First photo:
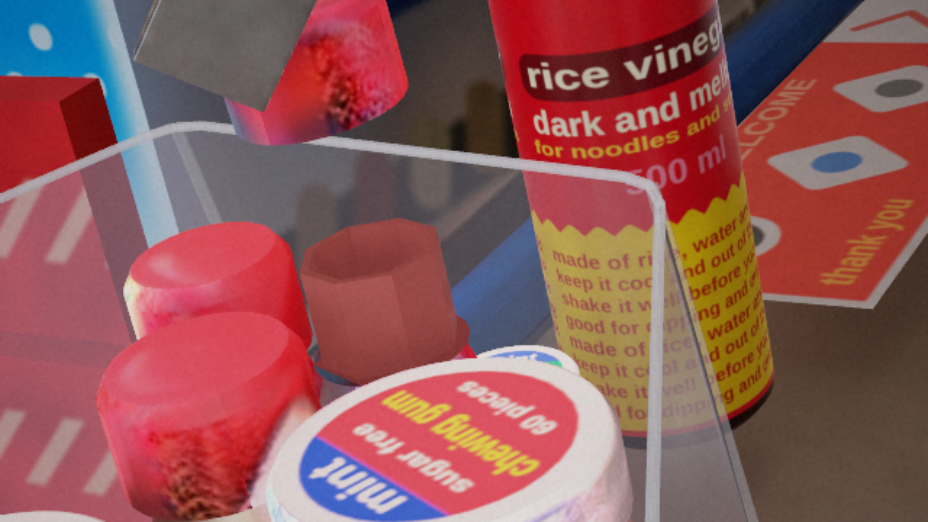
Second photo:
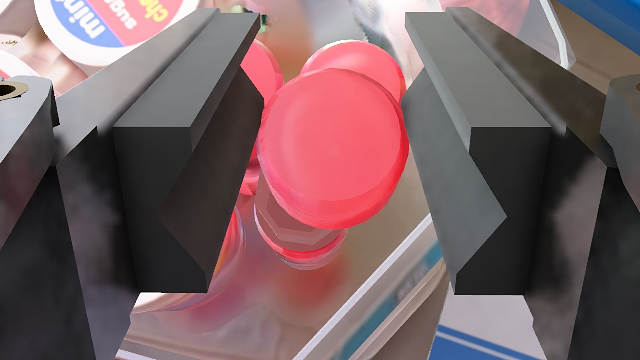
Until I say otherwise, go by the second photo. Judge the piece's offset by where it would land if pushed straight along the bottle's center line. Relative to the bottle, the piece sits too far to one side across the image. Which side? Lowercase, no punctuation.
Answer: right
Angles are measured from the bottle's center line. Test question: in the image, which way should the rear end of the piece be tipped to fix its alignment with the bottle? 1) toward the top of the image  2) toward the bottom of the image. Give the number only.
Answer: 2
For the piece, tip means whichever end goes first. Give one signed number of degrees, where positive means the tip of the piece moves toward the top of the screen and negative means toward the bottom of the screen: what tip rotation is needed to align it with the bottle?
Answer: 2.5
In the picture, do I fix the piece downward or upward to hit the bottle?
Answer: Fix it downward in the picture.
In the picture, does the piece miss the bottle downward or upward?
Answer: It misses upward in the picture.
